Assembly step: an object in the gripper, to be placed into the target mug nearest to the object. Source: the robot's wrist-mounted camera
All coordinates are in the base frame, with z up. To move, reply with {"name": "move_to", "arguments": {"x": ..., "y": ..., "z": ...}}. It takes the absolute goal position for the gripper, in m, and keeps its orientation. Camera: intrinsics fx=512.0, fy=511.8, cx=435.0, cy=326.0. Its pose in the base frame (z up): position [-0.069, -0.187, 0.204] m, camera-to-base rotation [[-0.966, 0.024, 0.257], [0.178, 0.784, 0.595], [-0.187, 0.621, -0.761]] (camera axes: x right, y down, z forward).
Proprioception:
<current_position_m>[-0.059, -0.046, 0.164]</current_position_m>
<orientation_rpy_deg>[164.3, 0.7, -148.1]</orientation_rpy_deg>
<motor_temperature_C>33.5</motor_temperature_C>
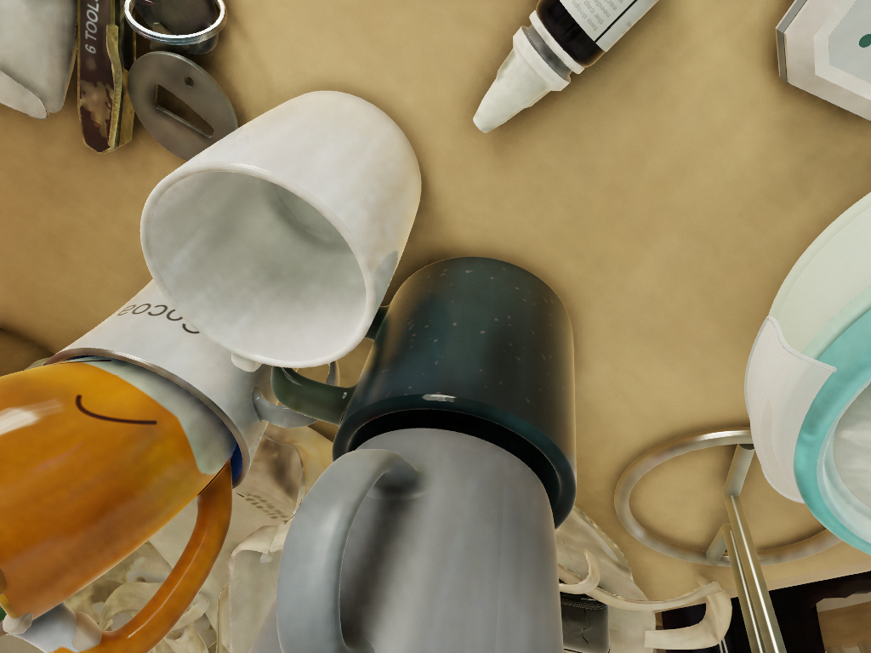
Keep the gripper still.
{"name": "move_to", "arguments": {"x": -0.059, "y": -0.046, "z": 0.164}}
